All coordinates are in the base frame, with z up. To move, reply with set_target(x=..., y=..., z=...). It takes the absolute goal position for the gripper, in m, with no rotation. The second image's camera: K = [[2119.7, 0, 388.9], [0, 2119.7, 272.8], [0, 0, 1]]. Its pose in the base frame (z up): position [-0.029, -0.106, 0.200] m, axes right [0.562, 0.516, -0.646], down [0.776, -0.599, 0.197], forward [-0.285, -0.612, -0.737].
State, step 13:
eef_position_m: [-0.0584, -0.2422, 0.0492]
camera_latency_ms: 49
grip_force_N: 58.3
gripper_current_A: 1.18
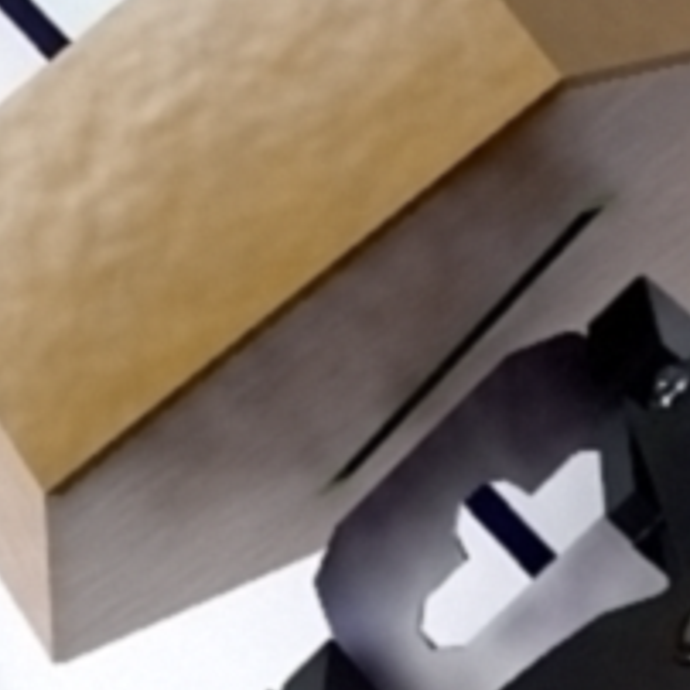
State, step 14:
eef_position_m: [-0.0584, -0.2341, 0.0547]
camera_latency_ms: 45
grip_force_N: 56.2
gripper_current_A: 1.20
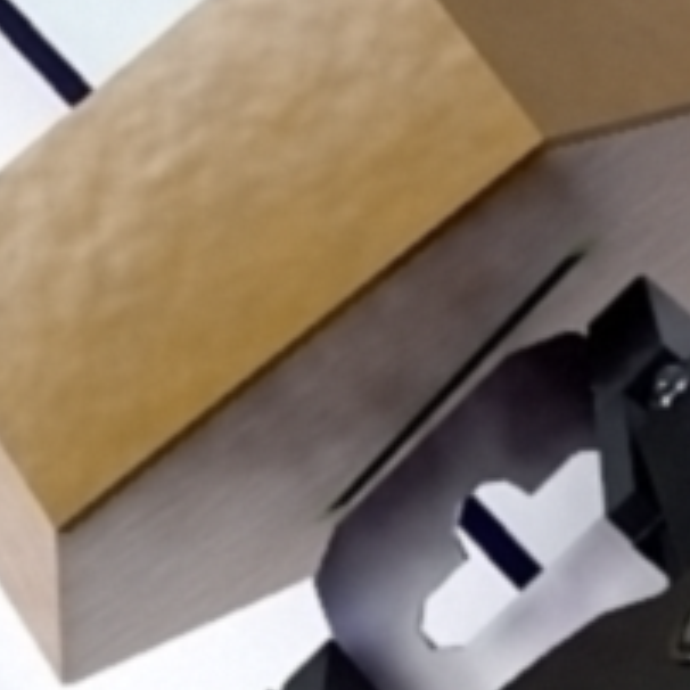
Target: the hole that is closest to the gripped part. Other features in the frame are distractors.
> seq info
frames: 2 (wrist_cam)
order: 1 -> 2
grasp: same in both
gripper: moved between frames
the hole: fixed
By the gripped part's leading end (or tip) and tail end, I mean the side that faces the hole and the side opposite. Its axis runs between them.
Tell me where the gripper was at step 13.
[-0.0584, -0.2422, 0.0492]
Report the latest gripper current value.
1.20 A
